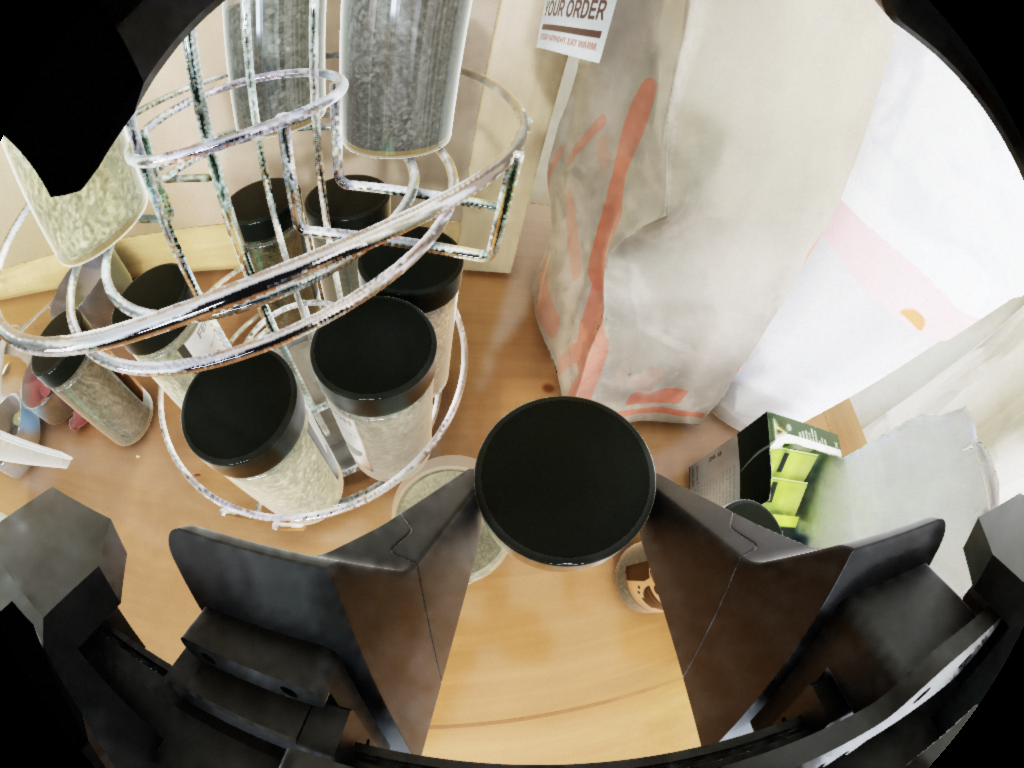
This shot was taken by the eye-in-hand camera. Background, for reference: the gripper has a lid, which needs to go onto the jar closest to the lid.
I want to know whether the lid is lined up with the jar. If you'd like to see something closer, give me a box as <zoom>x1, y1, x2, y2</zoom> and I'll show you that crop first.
<zoom>320, 310, 670, 660</zoom>
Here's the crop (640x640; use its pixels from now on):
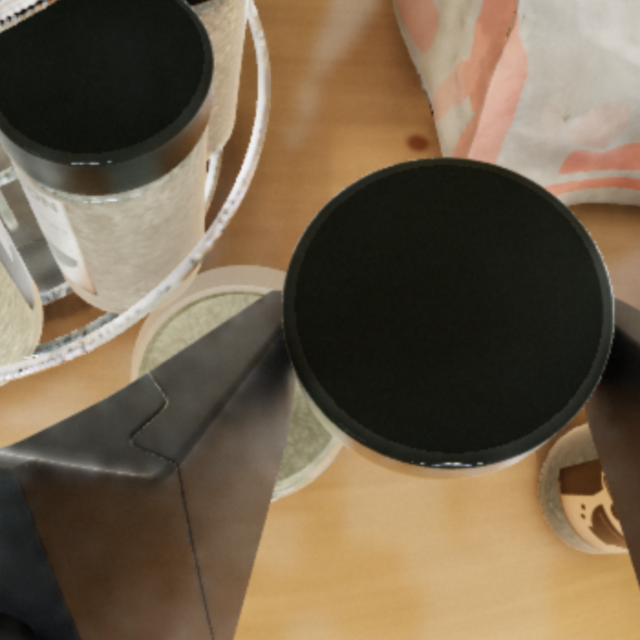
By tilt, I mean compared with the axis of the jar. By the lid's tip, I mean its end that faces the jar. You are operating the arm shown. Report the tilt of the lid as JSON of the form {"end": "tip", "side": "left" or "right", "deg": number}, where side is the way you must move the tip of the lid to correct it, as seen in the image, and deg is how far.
{"end": "tip", "side": "left", "deg": 13}
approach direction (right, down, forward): [-0.20, 0.52, 0.83]
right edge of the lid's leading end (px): (590, 319)
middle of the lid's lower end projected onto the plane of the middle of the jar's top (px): (380, 382)
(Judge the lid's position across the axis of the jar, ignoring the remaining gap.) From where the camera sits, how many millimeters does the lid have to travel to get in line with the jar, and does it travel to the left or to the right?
26 mm, to the left
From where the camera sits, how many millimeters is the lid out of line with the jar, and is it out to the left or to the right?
26 mm, to the right
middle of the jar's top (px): (244, 388)
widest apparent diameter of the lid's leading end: 303 px
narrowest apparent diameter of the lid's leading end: 283 px
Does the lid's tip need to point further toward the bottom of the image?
No
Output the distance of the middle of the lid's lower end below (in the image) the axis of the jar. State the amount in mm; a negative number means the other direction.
-2
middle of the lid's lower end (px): (443, 328)
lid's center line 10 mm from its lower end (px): (450, 304)
